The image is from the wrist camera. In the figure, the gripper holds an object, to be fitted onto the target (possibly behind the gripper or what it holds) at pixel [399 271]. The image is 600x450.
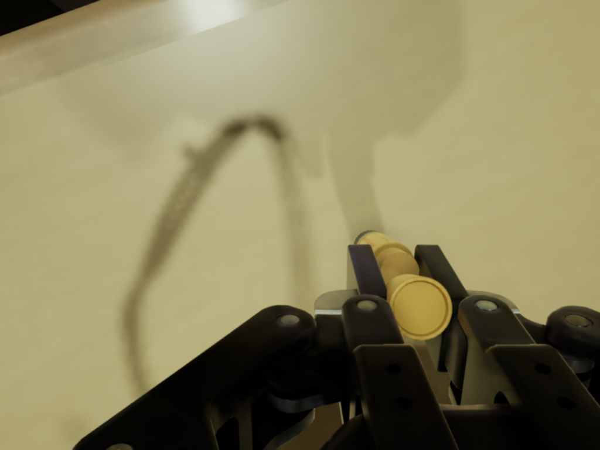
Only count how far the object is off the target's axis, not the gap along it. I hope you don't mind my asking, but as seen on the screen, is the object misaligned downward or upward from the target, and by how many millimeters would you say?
Downward, 6 mm
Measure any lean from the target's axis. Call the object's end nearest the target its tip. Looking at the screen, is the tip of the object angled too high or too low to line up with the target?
Too low
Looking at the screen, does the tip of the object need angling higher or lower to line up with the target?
Higher
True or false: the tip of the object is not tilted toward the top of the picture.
True
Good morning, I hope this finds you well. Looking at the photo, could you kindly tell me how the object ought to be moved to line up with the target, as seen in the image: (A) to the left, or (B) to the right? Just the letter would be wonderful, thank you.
B
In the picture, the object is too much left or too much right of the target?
Too much left
